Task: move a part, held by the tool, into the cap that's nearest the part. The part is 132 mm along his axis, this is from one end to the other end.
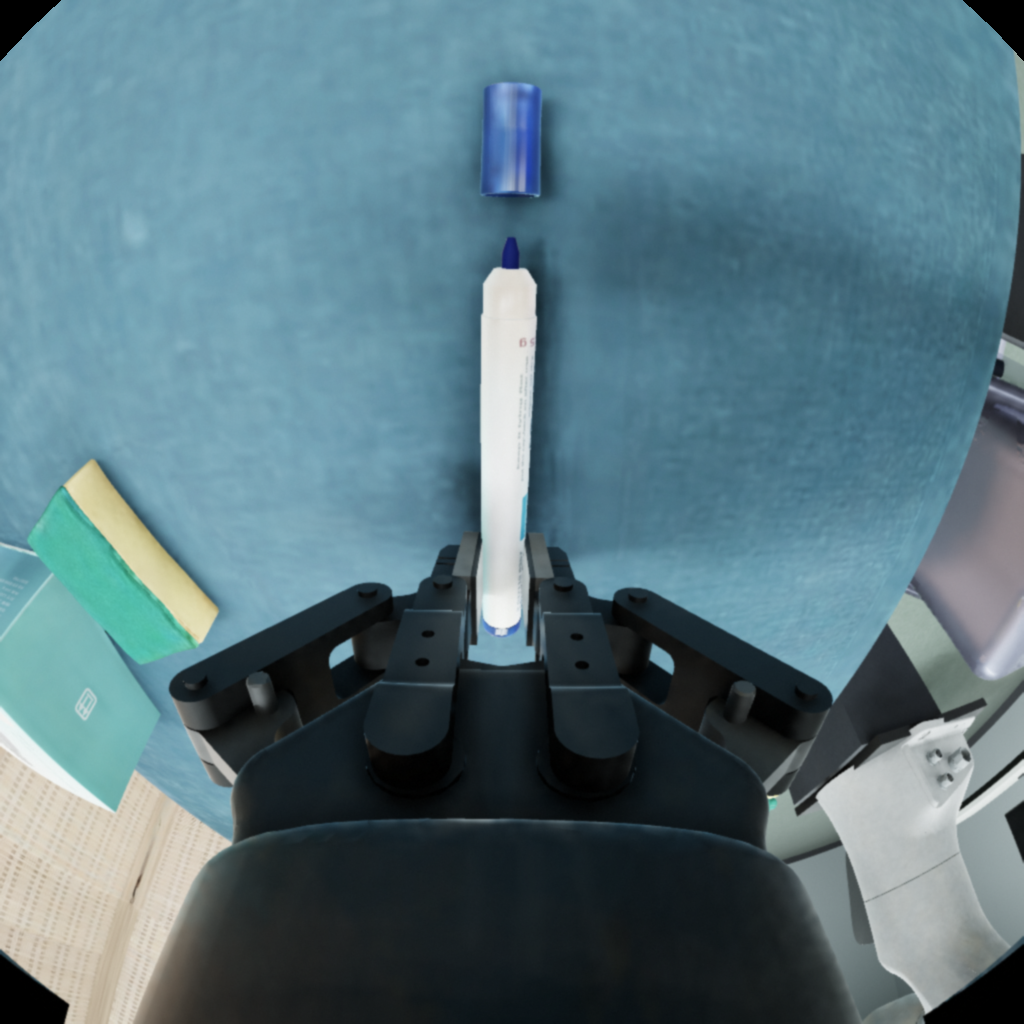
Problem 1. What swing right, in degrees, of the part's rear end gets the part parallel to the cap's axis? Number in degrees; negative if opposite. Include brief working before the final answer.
Leading end at x=511, y=237
50 mm back along its center line: x=506, y=421
If it were straight, that would be at x=507, y=421
The difference has a component of 1.7 px left
At about 3.61 px/mm, that's 1.7 / 3.61 = 0.5 mm
Its rear end leans asin(0.5 / 50) = 1° that way, so its leading end points right
=> 1
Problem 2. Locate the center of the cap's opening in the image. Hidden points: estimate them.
x=510, y=195
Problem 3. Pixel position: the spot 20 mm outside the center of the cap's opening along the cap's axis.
x=508, y=268
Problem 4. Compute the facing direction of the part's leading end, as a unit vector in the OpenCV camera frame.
[0.03, -0.83, -0.56]
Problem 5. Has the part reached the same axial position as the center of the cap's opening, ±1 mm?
No
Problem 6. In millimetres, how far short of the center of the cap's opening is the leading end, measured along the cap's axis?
11.3 mm
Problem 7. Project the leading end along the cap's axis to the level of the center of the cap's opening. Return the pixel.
x=512, y=193
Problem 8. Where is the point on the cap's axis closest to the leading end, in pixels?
x=509, y=236
